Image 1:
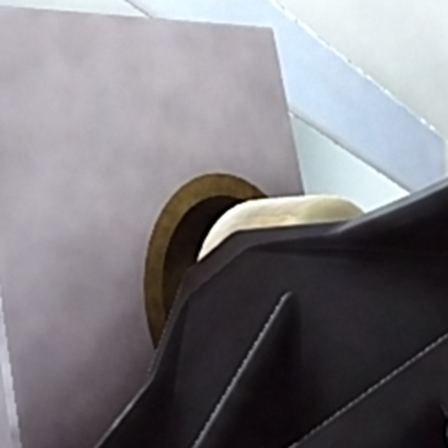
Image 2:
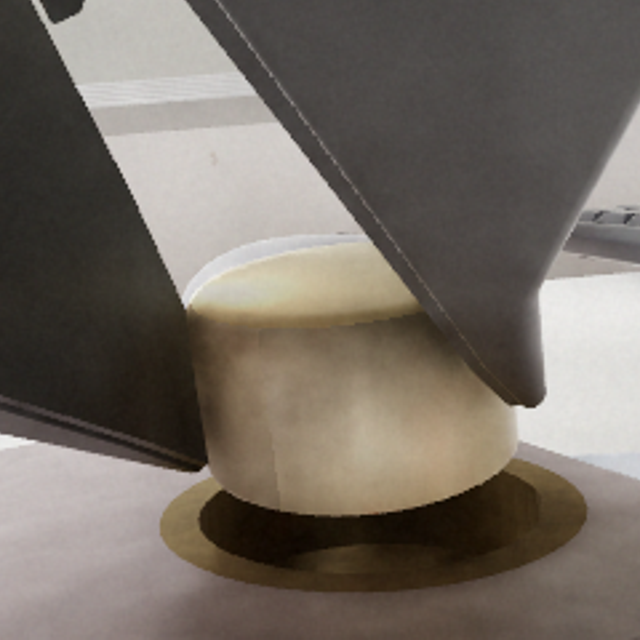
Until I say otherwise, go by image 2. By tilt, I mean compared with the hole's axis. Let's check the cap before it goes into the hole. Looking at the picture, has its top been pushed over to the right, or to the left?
Left

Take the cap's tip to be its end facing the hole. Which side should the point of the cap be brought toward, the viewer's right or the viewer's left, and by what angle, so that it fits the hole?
The viewer's left, 2°

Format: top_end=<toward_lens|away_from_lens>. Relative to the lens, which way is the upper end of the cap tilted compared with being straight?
top_end=toward_lens

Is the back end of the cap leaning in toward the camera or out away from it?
toward
